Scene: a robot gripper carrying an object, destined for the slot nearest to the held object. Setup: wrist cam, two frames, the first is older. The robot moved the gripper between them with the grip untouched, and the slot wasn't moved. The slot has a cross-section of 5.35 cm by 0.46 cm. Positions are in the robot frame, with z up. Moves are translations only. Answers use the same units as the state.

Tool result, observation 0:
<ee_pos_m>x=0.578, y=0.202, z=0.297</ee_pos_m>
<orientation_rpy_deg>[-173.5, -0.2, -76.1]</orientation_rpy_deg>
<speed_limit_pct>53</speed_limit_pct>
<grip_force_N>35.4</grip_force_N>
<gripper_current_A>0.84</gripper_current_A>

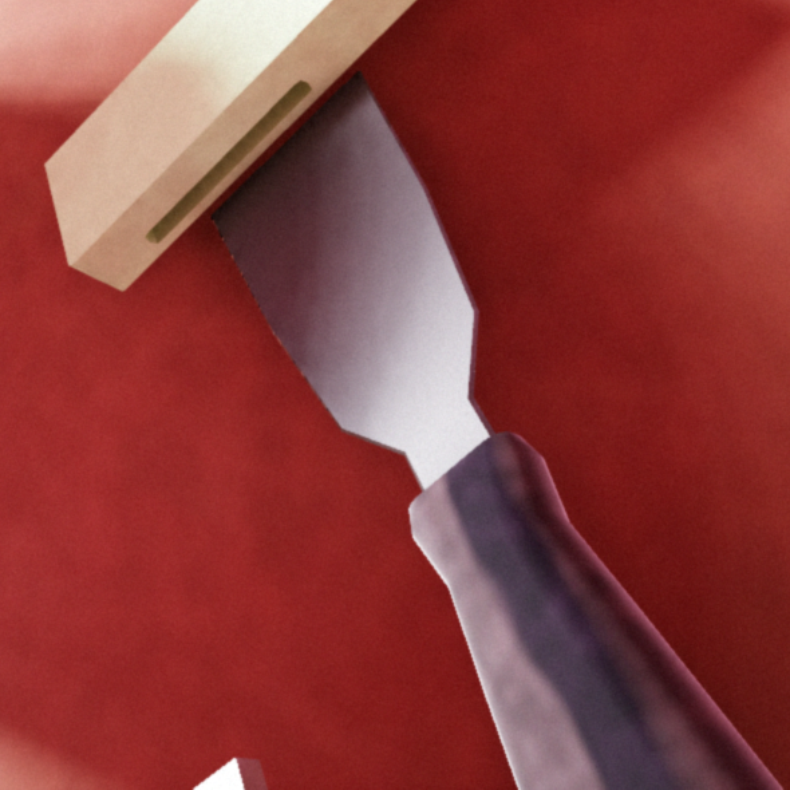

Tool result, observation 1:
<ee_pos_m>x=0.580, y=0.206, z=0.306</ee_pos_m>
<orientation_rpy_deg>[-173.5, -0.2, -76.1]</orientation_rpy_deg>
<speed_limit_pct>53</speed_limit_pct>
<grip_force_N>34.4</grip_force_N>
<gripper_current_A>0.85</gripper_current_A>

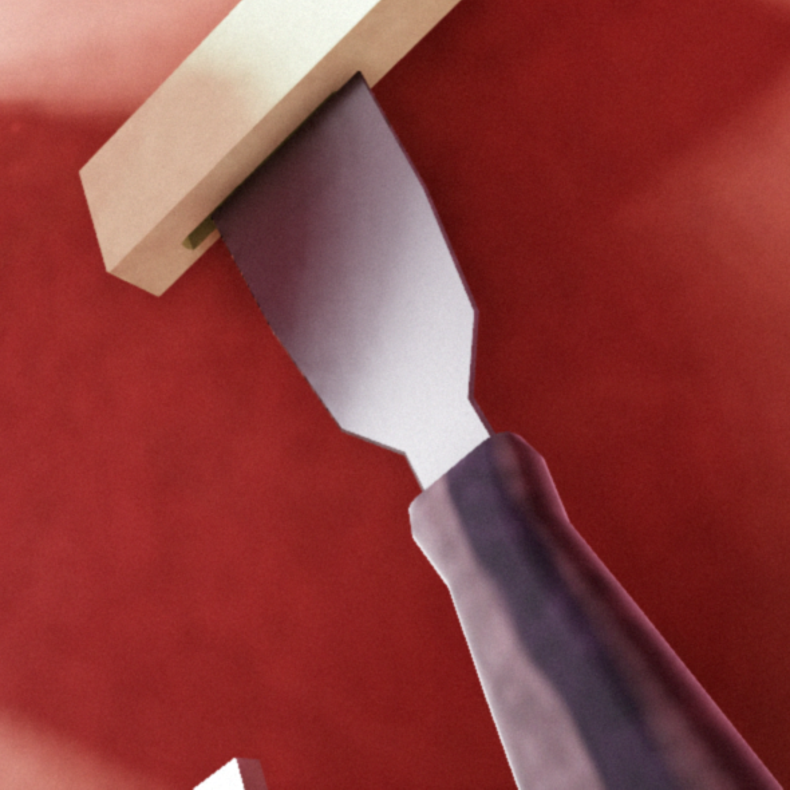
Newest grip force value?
34.4 N
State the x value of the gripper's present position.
0.580
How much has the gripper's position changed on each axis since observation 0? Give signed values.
x=0.002, y=0.004, z=0.009
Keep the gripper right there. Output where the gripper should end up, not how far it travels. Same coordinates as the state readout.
x=0.580, y=0.206, z=0.306
